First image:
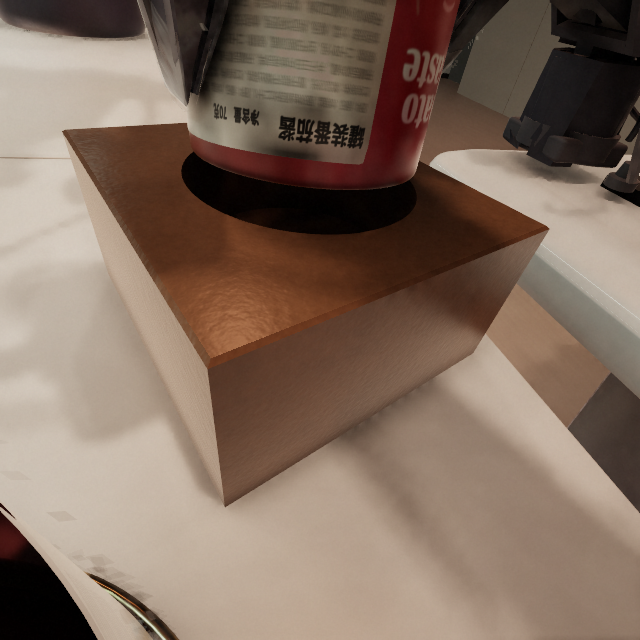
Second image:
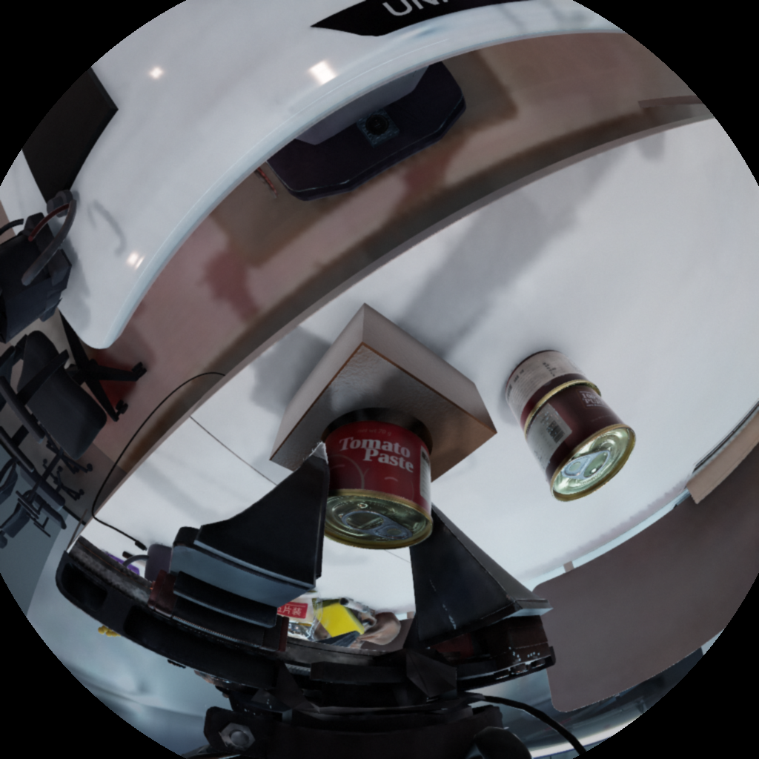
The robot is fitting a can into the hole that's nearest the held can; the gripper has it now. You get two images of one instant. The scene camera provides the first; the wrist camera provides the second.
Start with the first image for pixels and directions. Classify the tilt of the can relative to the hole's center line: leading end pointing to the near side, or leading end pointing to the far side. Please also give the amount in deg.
7° to the near side

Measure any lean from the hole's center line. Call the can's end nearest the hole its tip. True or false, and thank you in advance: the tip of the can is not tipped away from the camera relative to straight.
True

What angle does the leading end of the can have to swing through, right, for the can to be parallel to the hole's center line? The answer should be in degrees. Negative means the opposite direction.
-1
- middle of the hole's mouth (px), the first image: [303, 174]
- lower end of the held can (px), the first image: [305, 157]
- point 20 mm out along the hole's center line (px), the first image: [312, 79]
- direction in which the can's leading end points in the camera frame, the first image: [-0.12, 0.81, 0.58]
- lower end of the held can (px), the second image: [376, 456]
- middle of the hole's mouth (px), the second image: [376, 450]
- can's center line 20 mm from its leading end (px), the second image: [371, 490]
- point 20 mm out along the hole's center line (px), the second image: [377, 483]
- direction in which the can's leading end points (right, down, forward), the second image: [0.09, -0.60, 0.79]
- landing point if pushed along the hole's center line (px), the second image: [376, 450]
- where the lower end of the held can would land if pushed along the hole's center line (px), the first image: [304, 174]

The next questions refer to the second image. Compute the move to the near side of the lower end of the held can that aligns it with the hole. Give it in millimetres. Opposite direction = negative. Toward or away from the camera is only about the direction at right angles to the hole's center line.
-0.2
